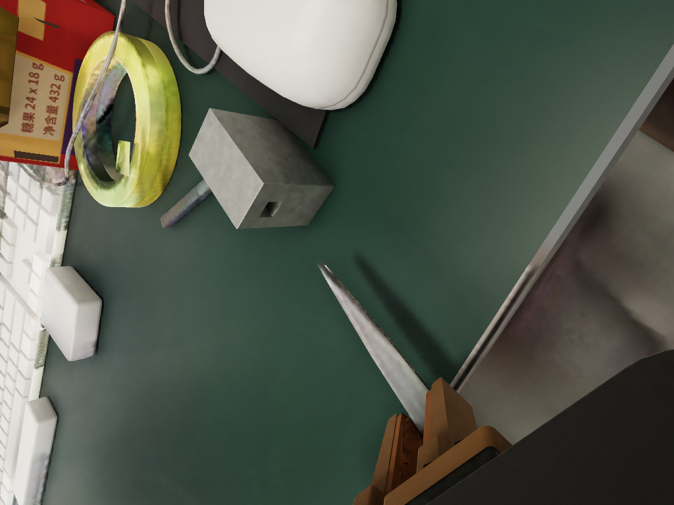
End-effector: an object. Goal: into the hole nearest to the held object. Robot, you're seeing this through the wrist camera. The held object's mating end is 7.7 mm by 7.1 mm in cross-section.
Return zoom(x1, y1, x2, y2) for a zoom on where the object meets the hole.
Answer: zoom(230, 160, 440, 370)
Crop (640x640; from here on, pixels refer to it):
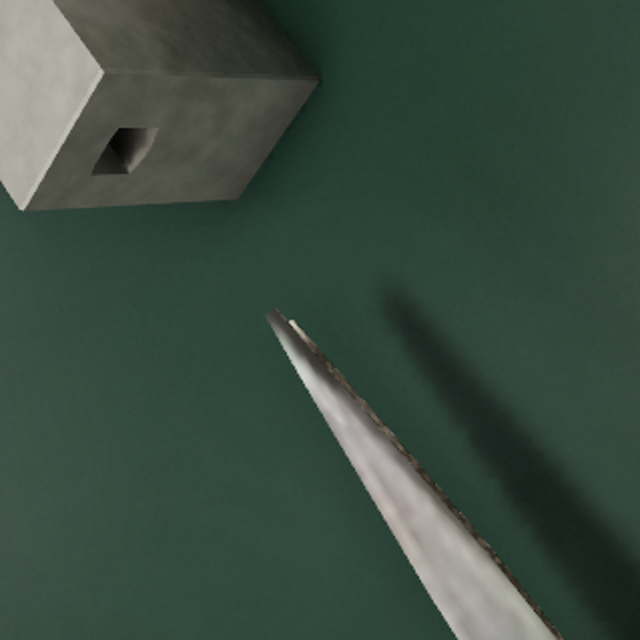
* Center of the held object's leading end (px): [280, 318]
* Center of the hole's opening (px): [126, 151]
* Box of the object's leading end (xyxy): [264, 307, 295, 329]
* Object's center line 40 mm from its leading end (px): [469, 581]
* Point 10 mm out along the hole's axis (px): [164, 205]
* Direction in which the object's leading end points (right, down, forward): [-0.55, -0.73, 0.41]
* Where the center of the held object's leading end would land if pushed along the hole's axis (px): [153, 142]
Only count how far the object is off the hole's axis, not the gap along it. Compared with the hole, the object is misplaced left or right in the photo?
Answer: Right
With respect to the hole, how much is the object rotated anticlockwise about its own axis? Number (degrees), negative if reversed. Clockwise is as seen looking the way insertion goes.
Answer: -28
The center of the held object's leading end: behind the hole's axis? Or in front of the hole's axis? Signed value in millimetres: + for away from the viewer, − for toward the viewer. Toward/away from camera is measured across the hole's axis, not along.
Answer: 2
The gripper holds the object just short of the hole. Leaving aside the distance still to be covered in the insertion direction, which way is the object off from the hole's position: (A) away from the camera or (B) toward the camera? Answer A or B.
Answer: A
